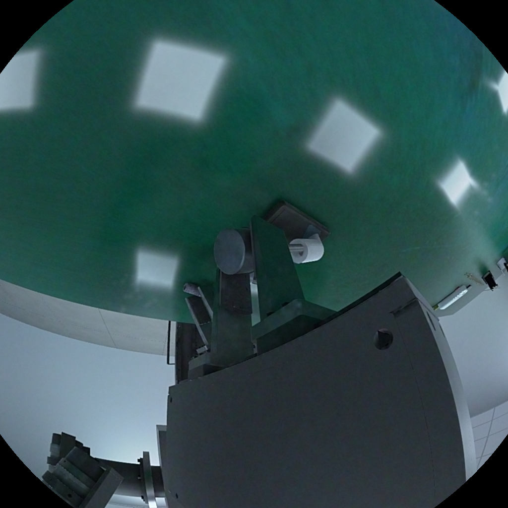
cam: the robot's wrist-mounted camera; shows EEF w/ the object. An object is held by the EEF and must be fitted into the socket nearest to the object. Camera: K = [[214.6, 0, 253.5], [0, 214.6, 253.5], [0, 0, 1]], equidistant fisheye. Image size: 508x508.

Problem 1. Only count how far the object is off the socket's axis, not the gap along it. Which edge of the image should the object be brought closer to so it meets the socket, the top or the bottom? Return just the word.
bottom
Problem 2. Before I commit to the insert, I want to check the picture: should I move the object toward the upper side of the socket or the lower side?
Move it toward the lower side in the picture.
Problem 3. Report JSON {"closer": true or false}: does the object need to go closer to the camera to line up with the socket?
{"closer": false}
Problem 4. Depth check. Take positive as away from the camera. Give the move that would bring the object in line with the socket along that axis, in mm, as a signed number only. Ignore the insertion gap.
+3
